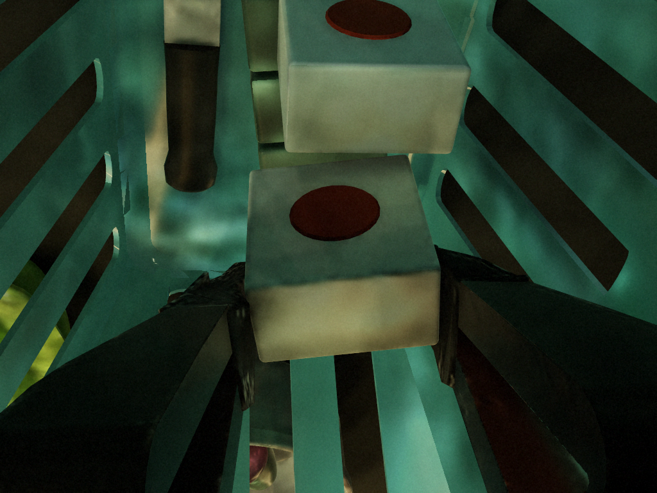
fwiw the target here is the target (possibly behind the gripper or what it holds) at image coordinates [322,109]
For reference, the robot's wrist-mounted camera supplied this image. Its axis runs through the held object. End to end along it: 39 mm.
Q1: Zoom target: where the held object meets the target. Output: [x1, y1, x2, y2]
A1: [120, 40, 490, 410]
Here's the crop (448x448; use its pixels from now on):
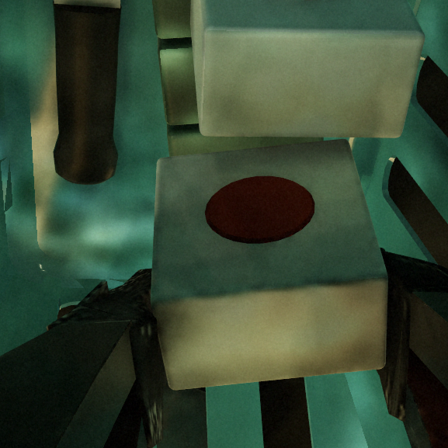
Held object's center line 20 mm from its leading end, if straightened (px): (268, 264)
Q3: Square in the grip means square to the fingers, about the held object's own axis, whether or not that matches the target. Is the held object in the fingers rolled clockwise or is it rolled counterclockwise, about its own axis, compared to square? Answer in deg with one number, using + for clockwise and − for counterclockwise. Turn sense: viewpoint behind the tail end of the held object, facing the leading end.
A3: -2
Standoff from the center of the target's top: 32 mm
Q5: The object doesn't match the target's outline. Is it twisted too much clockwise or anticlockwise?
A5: anticlockwise
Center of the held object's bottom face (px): (256, 191)
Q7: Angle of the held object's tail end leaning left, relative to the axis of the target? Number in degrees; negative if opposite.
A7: 1
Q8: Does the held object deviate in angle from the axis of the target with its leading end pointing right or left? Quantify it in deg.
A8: 1 degree right
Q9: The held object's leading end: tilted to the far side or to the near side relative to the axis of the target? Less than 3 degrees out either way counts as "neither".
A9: Far side
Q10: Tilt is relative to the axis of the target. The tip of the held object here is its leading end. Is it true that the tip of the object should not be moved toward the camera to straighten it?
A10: No
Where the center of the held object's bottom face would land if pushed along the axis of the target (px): (241, 97)
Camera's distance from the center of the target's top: 18.3 cm
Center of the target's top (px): (244, 84)
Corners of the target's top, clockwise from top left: (156, 48), (329, 37), (325, 117), (165, 128)
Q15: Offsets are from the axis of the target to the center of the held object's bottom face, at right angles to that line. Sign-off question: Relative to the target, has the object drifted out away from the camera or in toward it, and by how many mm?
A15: Out away from the camera, 3 mm
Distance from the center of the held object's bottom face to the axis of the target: 3 mm
